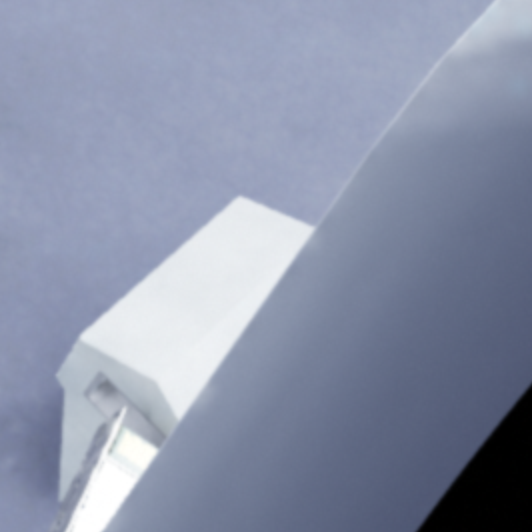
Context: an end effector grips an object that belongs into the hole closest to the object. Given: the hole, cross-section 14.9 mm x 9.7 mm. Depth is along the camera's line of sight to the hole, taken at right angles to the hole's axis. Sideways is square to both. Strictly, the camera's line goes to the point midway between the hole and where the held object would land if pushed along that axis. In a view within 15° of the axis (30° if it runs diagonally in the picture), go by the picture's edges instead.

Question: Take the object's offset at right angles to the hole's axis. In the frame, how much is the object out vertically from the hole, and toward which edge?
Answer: 4 mm, toward the bottom edge

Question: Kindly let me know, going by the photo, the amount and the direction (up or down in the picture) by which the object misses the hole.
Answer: Down, 4 mm

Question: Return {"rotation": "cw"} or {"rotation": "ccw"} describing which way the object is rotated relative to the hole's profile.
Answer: {"rotation": "cw"}

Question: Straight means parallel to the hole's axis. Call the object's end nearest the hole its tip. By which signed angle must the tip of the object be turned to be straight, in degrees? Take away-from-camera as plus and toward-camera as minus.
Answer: -10.2°

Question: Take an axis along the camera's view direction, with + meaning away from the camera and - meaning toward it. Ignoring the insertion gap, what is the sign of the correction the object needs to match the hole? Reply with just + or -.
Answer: +

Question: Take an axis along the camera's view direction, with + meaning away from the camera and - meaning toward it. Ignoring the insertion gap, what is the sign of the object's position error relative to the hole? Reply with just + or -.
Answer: -

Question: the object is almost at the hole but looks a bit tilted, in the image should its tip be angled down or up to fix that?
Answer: its tip should be angled down.
